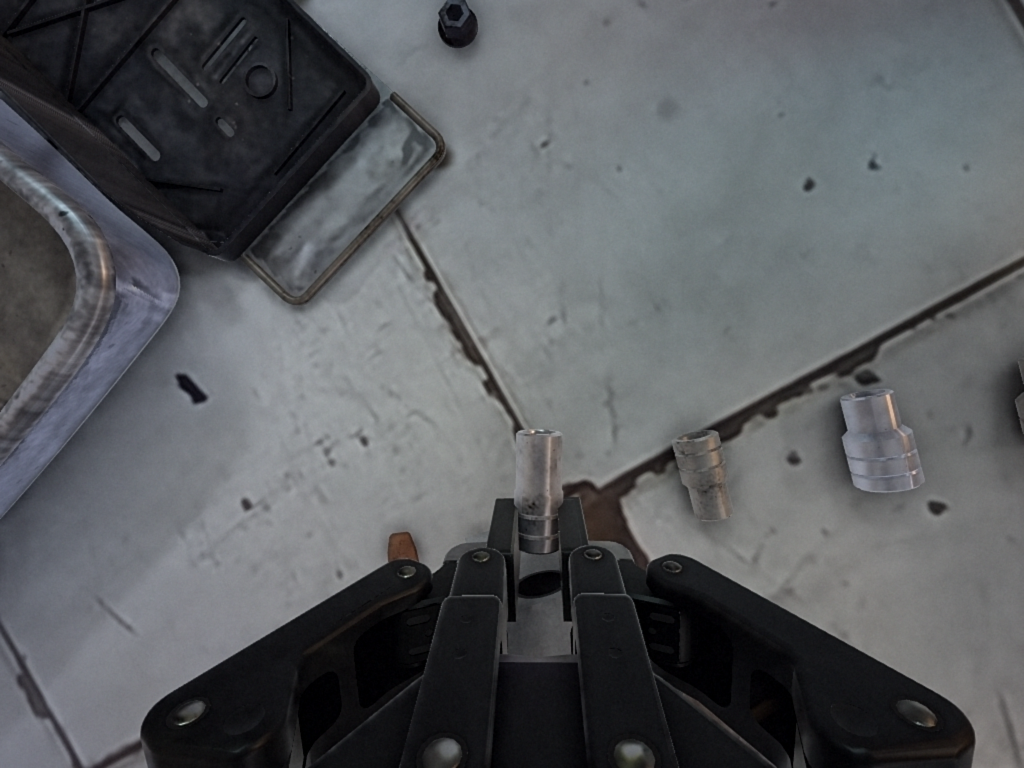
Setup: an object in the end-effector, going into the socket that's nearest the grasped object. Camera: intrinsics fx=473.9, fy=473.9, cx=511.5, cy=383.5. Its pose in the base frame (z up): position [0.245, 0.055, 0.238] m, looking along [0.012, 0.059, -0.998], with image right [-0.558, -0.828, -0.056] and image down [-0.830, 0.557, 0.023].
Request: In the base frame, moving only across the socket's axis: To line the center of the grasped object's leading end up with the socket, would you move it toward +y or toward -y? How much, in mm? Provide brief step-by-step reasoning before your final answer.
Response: Move to the right ≈ -1.9 mm, along [-0.36, -0.93, -0.09]
Move away from the viewer ≈ 1.6 mm, along [0.03, 0.08, -1.00]
y: -1.9 × -0.93 + 1.6 × 0.08 = 1.9 mm
Answer: +y, 1.9 mm
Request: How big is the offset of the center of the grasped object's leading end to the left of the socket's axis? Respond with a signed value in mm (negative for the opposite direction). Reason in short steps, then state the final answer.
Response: Leading end at (538, 546), socket at (540, 583)
Gap along the axis ≈ 13.4 mm
Pushed straight in, it lands at (546, 584)
Its miss has a component of 5.6 px to the right
Scale that way ≈ 2.92 px/mm
Offset = 5.6 / 2.92 = 1.9 mm
Answer: -1.9
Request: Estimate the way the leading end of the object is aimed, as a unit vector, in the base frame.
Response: [-0.82, 0.57, 0.00]
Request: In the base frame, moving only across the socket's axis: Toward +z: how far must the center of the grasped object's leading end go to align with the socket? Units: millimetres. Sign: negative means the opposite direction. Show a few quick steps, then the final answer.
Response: Move to the right ≈ -1.9 mm, along [-0.36, -0.93, -0.09]
Move away from the viewer ≈ 1.6 mm, along [0.03, 0.08, -1.00]
z: -1.9 × -0.09 + 1.6 × -1.0 = -1.4 mm
Answer: -1.4
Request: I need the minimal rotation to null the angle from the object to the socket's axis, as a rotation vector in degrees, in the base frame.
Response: [0, 0, 13]
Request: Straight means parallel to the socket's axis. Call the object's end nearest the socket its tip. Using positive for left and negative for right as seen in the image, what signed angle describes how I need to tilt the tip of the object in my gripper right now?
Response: -13°
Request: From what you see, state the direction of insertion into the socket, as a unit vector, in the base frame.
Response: [-0.93, 0.36, 0.00]
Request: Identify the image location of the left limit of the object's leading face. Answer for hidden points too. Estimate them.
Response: (513, 546)
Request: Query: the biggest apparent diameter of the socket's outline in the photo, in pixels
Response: 50 px
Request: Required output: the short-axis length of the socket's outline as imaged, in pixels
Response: 22 px
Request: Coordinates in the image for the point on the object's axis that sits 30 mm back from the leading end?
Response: (539, 458)
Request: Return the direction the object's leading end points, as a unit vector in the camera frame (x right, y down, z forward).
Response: [-0.01, 1.00, 0.02]
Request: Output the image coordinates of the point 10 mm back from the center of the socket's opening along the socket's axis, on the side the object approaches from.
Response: (534, 555)
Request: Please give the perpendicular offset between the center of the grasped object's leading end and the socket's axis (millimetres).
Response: 2.5 mm
